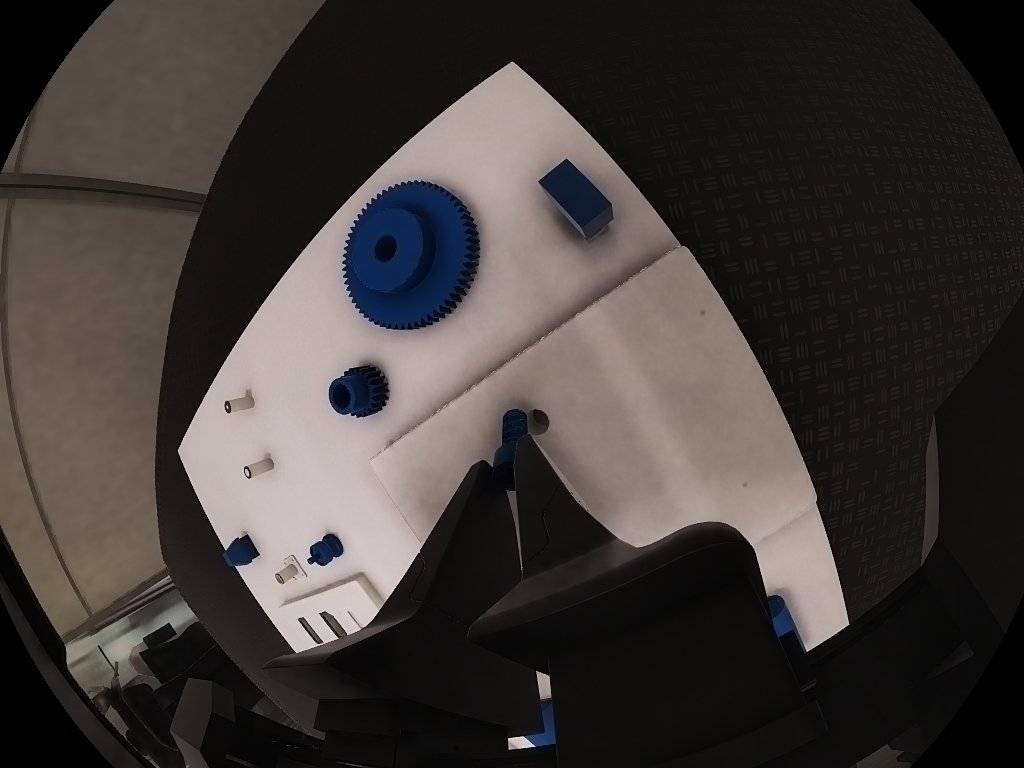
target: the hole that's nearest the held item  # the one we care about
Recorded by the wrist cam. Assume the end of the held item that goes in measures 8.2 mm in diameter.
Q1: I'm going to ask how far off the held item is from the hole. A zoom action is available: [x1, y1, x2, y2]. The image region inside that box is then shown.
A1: [470, 360, 590, 480]
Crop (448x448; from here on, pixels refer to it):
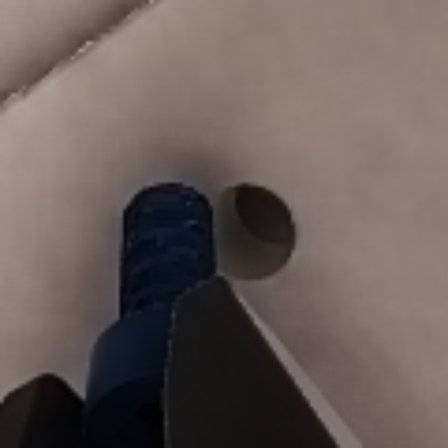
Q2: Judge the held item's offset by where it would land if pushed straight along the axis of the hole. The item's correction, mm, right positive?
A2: 6.6 mm
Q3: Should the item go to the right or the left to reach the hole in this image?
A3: The right
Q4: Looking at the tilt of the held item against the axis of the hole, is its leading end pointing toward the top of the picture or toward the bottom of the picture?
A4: up
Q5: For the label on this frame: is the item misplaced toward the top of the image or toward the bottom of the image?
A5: Top
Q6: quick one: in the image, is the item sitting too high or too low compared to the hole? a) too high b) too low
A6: a
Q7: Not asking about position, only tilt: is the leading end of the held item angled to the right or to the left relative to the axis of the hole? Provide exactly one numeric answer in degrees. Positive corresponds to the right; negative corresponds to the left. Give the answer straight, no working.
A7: -15.3
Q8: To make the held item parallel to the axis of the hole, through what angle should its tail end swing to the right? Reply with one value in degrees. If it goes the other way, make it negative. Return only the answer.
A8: -15.3
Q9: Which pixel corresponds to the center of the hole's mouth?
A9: (247, 232)
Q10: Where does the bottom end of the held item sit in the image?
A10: (168, 217)
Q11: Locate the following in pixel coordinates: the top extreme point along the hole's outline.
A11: (247, 185)
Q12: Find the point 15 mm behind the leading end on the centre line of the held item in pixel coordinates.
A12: (168, 324)
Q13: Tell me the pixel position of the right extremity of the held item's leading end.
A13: (213, 213)
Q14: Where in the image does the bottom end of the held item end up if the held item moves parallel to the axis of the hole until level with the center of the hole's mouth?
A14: (178, 209)
